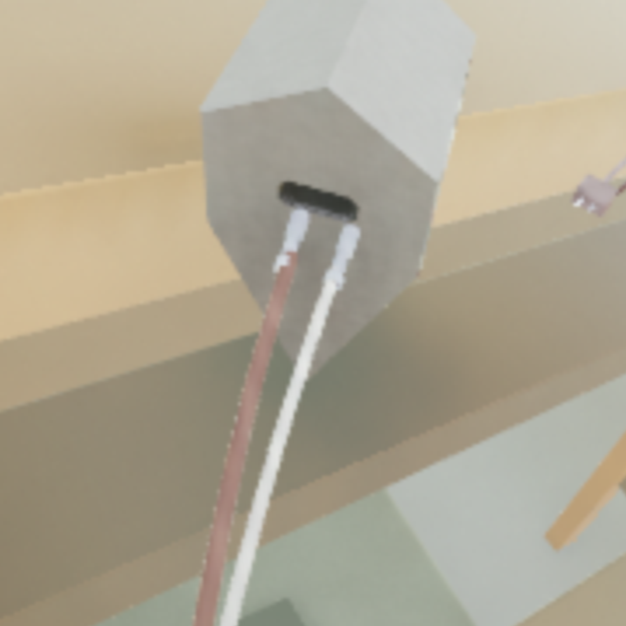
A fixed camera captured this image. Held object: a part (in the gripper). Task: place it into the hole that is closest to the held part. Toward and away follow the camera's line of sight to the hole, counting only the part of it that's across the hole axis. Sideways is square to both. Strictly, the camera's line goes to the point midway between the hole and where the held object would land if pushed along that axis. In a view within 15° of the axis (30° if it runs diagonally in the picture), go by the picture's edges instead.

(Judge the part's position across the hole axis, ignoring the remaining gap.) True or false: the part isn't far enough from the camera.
True

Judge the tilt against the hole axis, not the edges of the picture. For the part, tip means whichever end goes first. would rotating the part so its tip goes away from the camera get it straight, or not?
yes

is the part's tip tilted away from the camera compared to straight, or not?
no

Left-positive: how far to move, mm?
1.3 mm

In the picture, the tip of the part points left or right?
left
